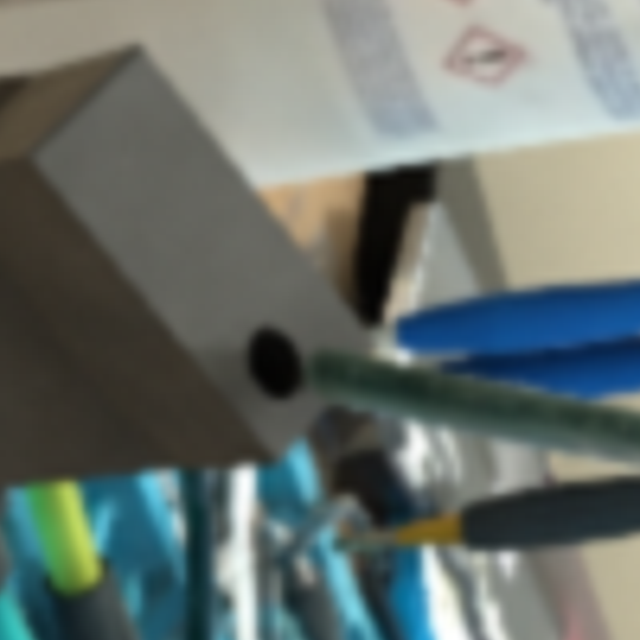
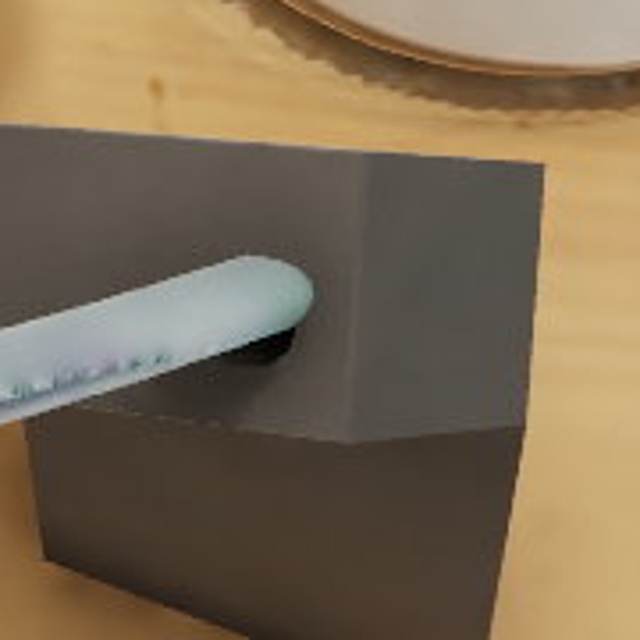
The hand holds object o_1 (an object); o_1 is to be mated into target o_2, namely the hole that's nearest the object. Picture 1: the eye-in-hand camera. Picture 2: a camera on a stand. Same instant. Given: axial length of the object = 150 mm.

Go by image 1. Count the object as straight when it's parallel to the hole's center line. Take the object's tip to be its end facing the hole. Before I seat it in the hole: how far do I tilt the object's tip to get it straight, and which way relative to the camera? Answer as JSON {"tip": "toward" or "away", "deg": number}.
{"tip": "toward", "deg": 3}
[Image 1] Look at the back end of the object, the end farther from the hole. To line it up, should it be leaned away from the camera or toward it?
Away
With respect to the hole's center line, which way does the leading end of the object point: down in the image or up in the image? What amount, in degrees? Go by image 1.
up, 9°
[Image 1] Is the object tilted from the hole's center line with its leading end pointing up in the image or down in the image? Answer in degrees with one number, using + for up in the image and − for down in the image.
9
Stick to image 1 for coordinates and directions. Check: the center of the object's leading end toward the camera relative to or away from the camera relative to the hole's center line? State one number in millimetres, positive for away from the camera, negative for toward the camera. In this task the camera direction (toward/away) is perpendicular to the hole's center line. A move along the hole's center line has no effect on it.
4.3
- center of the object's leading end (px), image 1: (317,372)
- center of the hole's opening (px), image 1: (274,363)
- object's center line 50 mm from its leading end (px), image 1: (589,437)
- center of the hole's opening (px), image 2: (240,319)
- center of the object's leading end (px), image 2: (281,287)
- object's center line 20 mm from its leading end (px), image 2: (104,345)
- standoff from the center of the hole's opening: 1.6 mm
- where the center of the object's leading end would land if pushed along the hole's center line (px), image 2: (295,287)
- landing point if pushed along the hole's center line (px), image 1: (309,373)
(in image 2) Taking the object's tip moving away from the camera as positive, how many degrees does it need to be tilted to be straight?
-4°
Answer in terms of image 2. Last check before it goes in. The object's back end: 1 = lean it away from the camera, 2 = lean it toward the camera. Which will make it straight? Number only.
1
